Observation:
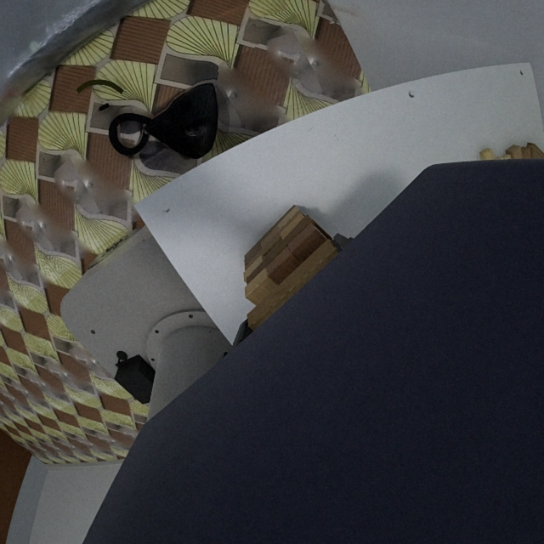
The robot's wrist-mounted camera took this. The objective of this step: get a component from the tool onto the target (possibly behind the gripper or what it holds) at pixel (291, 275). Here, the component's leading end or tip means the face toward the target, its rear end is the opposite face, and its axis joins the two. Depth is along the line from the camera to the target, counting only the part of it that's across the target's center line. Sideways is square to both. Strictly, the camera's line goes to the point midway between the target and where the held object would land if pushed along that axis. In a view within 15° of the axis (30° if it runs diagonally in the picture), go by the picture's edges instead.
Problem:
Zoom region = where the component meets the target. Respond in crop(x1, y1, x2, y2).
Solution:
crop(220, 190, 400, 370)
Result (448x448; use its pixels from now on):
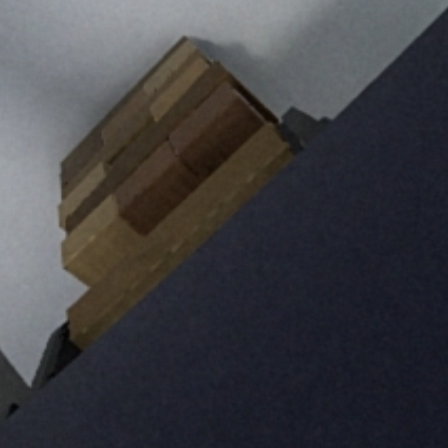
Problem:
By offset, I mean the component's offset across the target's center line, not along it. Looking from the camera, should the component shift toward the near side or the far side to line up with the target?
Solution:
Far side
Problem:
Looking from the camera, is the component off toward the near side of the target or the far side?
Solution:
Near side
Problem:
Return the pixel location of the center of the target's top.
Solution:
[176, 211]
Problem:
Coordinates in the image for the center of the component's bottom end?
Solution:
[193, 246]
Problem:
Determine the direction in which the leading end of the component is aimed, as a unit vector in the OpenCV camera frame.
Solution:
[-0.13, -0.47, 0.87]
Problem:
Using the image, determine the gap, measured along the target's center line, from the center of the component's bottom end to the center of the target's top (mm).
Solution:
20.9 mm
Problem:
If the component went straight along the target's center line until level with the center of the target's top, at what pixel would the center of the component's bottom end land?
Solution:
[176, 205]
